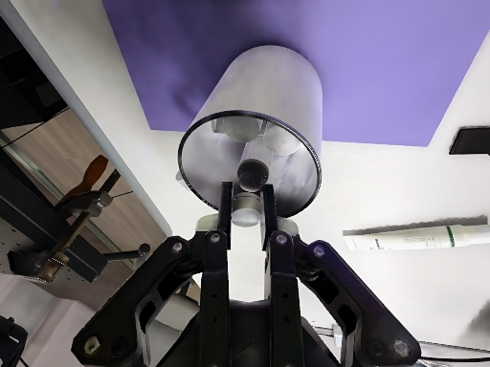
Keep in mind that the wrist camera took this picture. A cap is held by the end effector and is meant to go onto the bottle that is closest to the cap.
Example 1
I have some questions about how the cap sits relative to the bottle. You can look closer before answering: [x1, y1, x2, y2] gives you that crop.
[200, 140, 300, 240]
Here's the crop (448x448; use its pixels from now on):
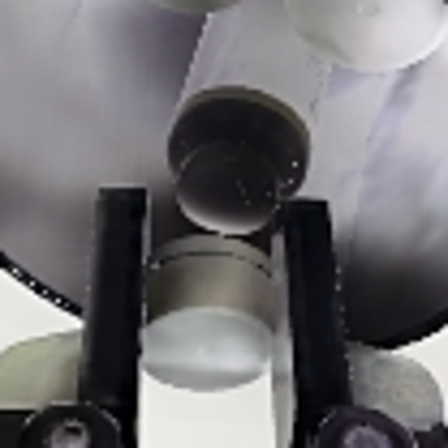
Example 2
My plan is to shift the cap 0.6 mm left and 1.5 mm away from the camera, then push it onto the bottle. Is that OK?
Not yet. That move goes the wrong way. Tilt the cap's back end 12.2° left, pivoting on its leading end. Move the cap 0.6 mm left and 1.5 mm toward the camera. Then slide it straight on.
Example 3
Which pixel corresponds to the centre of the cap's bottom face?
[206, 280]
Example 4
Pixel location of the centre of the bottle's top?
[224, 199]
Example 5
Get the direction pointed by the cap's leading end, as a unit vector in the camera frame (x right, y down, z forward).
[0.00, -0.73, 0.69]
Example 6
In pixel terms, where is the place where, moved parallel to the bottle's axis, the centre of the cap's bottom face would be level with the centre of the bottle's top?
[226, 206]
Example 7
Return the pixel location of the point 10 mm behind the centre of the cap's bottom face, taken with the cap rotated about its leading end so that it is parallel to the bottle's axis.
[192, 331]
